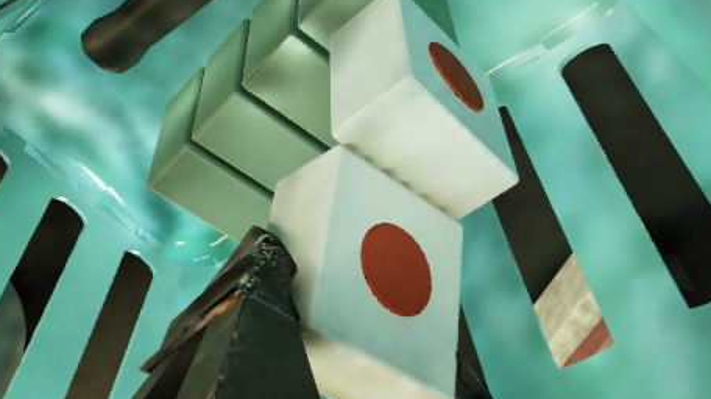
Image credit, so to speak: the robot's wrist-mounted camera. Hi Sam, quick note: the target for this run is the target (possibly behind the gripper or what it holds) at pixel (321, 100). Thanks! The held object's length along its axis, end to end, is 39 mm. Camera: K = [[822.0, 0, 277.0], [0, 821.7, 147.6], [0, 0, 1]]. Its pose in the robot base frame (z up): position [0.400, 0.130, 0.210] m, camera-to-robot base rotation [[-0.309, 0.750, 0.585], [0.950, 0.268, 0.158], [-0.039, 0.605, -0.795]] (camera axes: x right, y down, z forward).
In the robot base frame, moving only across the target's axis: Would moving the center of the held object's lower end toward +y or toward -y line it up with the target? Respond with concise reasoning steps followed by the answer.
Move to the right ≈ -10.1 mm, along [-0.39, 0.92, 0.00]
Move further from the camera ≈ 0.1 mm, along [0.92, 0.39, 0.00]
y: -10.1 × 0.92 + 0.1 × 0.39 = -9.3 mm
=> -y

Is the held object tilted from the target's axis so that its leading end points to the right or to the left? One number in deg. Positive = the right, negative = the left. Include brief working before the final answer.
Leading end at [370, 202]
30 mm back along its center line: [352, 333]
If it were straight, that would be at [379, 312]
The difference has a component of 26.7 px to the left
At about 5.52 px/mm, that's 26.7 / 5.52 = 4.8 mm
Its rear end leans asin(4.8 / 30) = 9° that way, so its leading end points to the right
=> +9

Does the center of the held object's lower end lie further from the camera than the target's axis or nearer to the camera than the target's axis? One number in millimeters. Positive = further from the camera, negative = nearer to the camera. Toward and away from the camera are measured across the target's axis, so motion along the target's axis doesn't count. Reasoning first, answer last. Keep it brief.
Leading end at [370, 202], target at [321, 100]
Gap along the axis ≈ 38.6 mm
Pushed straight on, it lands at [362, 98]
Its miss has a component of 0.4 px nearer to the camera
Scale that way ≈ 3.39 px/mm
Offset = 0.4 / 3.39 = 0.1 mm
=> -0.1

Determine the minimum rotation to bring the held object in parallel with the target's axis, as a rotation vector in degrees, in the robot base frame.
[-3, -16, 0]

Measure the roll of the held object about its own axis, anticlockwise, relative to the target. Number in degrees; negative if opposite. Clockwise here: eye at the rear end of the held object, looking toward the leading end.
0

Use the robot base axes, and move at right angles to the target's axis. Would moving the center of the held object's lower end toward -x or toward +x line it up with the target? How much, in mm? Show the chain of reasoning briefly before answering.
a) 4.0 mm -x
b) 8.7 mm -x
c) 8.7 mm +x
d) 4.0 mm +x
Move to the right ≈ -10.1 mm, along [-0.39, 0.92, 0.00]
Move further from the camera ≈ 0.1 mm, along [0.92, 0.39, 0.00]
x: -10.1 × -0.39 + 0.1 × 0.92 = 4.0 mm
=> d

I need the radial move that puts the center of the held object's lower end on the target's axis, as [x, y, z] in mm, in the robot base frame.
[4.0, -9.3, 0.0]

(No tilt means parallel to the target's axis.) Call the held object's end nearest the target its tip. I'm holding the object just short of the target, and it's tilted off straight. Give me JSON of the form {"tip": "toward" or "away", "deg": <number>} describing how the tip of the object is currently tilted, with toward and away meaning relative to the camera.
{"tip": "toward", "deg": 14}
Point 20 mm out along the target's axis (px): [321, 150]
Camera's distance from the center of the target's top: 20.3 cm
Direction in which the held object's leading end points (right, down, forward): [0.18, -0.78, 0.60]
